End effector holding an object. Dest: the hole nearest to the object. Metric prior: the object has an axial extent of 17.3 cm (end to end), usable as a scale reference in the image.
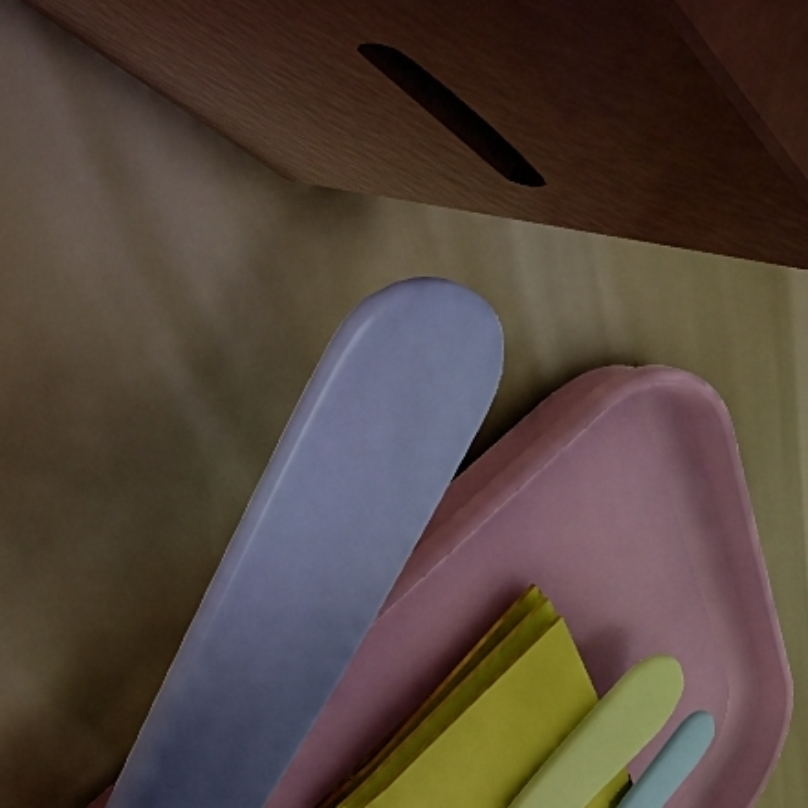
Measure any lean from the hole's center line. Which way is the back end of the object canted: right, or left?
It's canted left.
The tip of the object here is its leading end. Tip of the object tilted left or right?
Right
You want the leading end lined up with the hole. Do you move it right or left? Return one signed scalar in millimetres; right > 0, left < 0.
-7.3
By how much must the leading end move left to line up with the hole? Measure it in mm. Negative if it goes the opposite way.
7.3
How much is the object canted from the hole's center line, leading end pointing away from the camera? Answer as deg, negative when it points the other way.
-4
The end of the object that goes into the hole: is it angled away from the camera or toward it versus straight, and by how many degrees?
Toward the camera, 4°
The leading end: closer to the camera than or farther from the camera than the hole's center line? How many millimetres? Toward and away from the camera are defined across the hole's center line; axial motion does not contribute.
closer, 0.2 mm
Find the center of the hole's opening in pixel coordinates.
(461, 121)
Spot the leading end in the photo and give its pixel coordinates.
(470, 290)
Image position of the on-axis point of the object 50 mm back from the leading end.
(198, 775)
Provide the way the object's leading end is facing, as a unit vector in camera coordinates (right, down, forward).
[0.49, -0.87, -0.02]
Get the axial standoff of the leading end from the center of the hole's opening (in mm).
13.4 mm
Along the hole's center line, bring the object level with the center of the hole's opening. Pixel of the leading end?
(535, 156)
